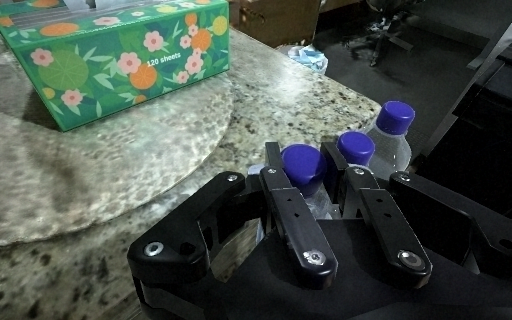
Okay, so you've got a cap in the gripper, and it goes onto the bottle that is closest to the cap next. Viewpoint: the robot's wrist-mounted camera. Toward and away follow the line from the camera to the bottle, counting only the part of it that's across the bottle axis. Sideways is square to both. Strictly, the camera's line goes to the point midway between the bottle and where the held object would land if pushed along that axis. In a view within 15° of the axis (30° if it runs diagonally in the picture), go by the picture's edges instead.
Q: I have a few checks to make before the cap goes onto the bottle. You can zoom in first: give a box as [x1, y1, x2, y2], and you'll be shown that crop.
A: [240, 130, 370, 260]
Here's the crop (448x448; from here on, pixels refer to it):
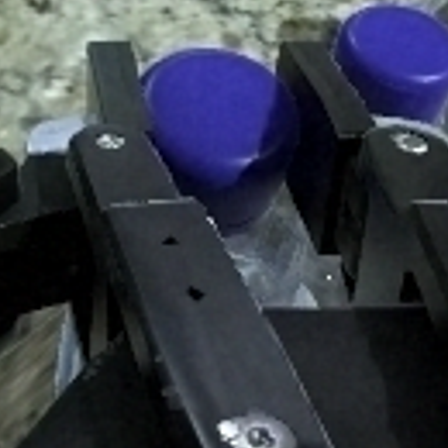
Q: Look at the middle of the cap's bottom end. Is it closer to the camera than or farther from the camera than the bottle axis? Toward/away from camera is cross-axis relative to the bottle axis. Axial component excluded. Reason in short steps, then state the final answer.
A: Leading end at (198, 172), bottle at (246, 244)
Gap along the axis ≈ 11.9 mm
Pushed straight on, it lands at (187, 211)
Its miss has a component of 12.6 px farther from the camera
Scale that way ≈ 4.13 px/mm
Offset = 12.6 / 4.13 = 3.1 mm
Answer: Farther
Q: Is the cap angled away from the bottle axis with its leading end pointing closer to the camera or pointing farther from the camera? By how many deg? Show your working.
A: If it were straight, the cap would be seen about 41° from end-on
It's seen about 37° from end-on
Its top leans 41 - 37 = 4° closer to the camera, so its leading end points farther from the camera
Answer: Farther, 4°
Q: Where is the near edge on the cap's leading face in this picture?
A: (176, 235)
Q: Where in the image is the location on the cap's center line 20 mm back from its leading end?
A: (217, 103)
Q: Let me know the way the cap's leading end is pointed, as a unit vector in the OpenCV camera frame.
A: [-0.05, 0.64, 0.77]
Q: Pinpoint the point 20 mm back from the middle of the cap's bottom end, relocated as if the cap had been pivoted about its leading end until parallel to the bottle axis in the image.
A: (217, 98)
